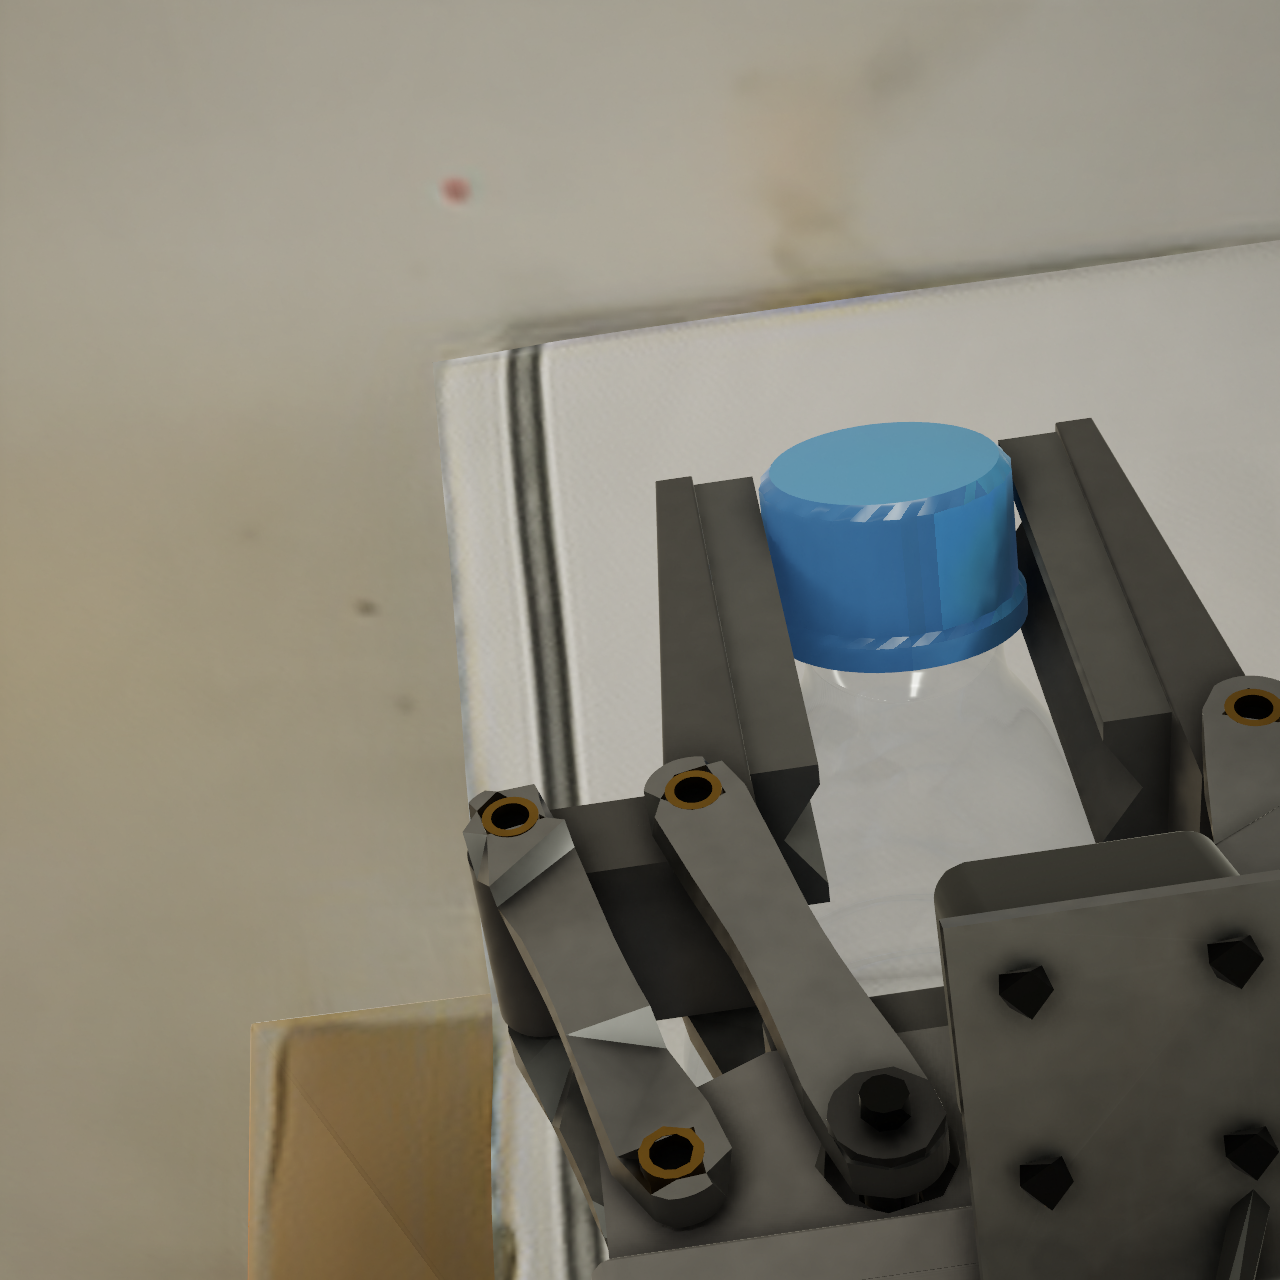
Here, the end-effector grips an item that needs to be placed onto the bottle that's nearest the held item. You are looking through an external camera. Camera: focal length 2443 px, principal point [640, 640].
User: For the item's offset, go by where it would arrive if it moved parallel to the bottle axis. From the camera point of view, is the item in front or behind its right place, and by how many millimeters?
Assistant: In front, 5.0 mm
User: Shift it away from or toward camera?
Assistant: Away
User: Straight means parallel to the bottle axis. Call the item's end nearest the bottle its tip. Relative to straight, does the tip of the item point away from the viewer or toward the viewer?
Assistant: toward
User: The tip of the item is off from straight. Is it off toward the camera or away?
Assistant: toward
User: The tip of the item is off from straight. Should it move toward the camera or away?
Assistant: away
